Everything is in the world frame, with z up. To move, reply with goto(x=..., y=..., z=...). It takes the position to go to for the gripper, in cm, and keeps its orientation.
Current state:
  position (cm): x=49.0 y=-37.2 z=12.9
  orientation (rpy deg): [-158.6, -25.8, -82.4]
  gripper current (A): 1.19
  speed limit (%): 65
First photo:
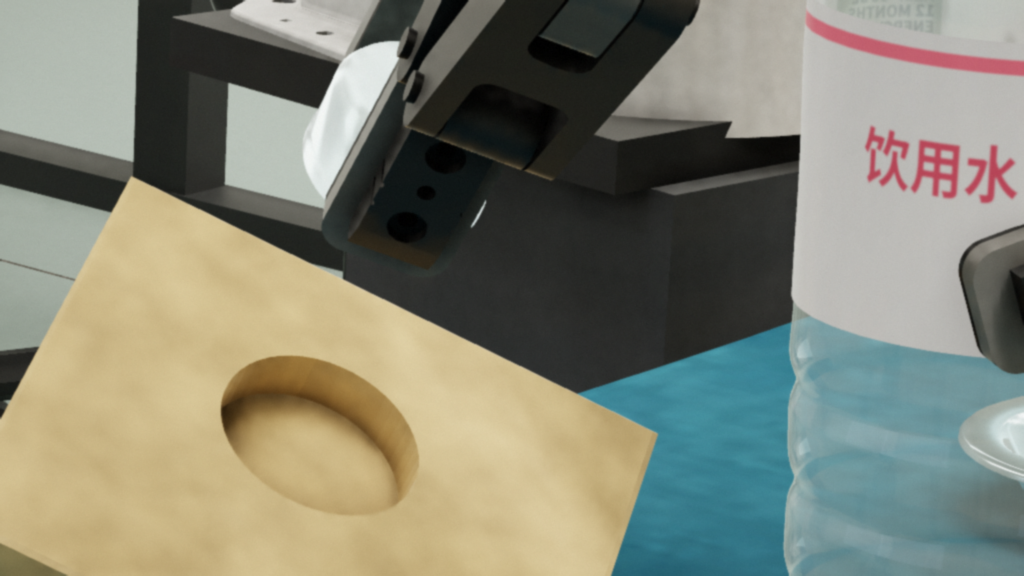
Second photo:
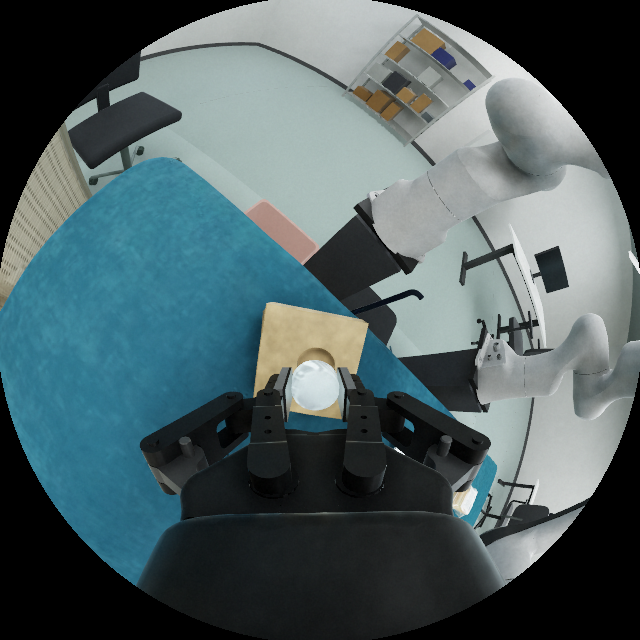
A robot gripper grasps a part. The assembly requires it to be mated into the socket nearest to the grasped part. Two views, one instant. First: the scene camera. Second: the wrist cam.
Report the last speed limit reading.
65%
